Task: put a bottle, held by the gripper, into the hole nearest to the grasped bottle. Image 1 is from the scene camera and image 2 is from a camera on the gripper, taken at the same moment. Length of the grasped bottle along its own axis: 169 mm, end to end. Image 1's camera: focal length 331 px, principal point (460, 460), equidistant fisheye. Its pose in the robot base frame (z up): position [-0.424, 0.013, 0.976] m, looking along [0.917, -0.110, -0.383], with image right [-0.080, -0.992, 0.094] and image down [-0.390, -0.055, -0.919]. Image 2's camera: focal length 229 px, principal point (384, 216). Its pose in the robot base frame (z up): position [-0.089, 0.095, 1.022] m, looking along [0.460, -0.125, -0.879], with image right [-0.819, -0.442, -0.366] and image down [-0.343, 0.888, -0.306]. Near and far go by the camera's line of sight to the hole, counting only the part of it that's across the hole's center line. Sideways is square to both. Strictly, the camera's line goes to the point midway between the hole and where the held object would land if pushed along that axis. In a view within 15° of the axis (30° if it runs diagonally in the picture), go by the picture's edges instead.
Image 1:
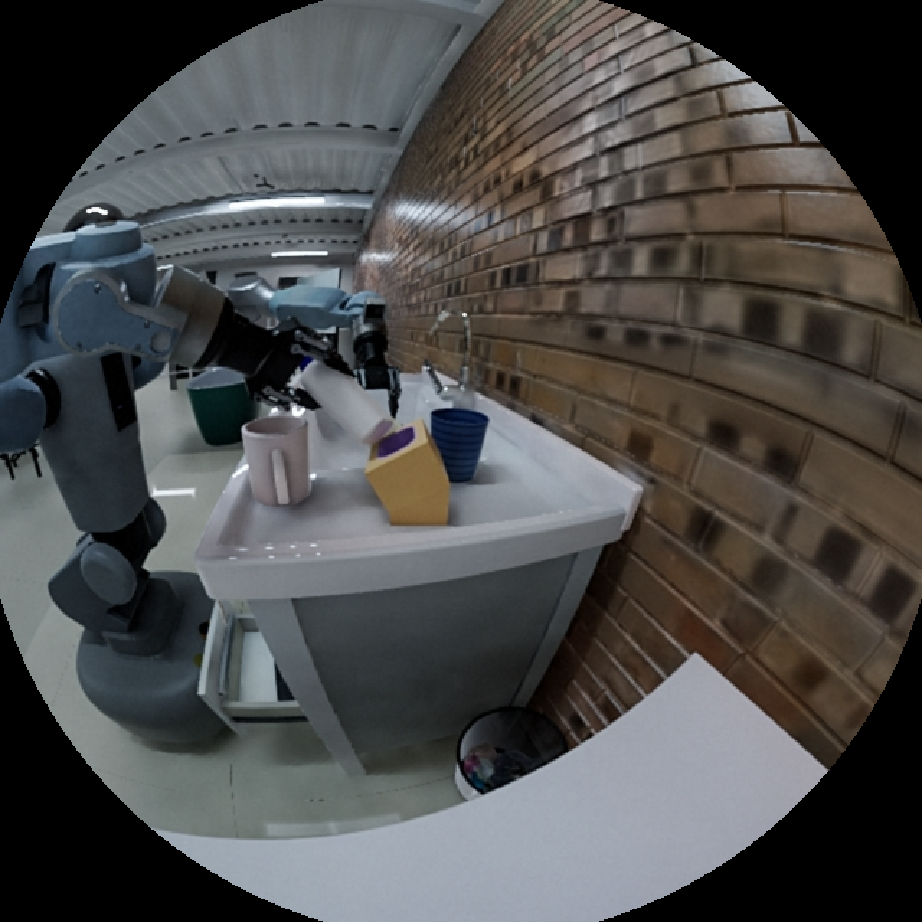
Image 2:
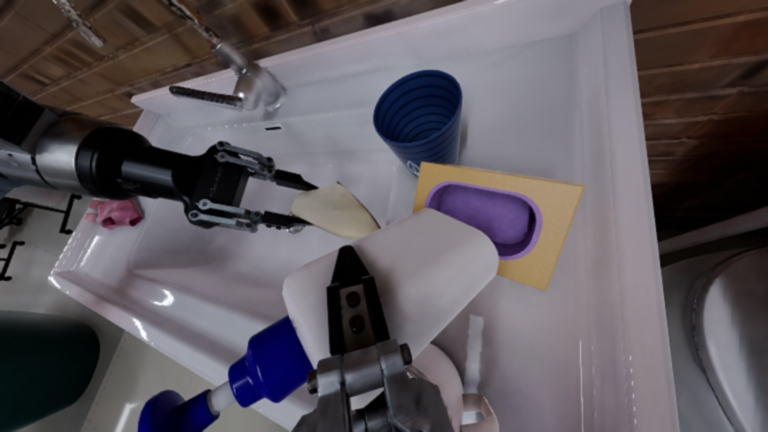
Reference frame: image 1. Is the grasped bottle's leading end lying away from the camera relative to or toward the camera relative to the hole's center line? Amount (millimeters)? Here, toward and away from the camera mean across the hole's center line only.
10 mm away
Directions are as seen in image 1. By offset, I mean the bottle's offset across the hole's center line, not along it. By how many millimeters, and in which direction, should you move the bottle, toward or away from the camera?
10 mm toward the camera
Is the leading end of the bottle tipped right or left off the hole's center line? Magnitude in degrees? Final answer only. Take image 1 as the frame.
16 degrees right
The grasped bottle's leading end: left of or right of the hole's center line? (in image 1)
Left
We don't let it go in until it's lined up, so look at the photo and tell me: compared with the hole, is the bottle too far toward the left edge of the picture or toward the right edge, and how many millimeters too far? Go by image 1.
Toward the left edge, 13 mm
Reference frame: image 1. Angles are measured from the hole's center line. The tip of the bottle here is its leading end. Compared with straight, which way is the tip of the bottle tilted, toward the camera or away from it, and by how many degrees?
Toward the camera, 24°
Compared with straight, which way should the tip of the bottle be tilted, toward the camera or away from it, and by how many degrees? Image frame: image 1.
Away from the camera, 24°
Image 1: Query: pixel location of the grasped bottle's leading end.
(379, 433)
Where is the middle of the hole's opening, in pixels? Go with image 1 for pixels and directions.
(396, 441)
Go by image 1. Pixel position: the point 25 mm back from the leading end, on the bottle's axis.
(364, 418)
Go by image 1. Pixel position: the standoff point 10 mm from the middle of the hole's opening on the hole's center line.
(392, 433)
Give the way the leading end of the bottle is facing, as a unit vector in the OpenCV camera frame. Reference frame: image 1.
[0.72, 0.69, 0.03]
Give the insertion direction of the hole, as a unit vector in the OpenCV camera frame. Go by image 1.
[0.41, 0.83, 0.39]
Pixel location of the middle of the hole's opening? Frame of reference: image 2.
(475, 219)
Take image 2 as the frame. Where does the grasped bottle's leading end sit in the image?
(455, 239)
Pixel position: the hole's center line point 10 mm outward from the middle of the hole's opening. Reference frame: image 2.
(472, 221)
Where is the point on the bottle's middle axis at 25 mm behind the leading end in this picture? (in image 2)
(431, 255)
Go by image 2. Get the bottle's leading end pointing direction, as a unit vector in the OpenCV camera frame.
[0.79, -0.39, 0.47]
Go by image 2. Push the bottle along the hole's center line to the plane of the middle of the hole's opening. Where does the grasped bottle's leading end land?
(461, 234)
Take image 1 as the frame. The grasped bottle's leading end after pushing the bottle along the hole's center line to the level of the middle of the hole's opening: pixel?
(386, 444)
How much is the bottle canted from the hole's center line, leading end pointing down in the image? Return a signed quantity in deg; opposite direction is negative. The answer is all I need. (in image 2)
-17
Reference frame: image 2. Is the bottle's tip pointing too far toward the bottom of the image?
No
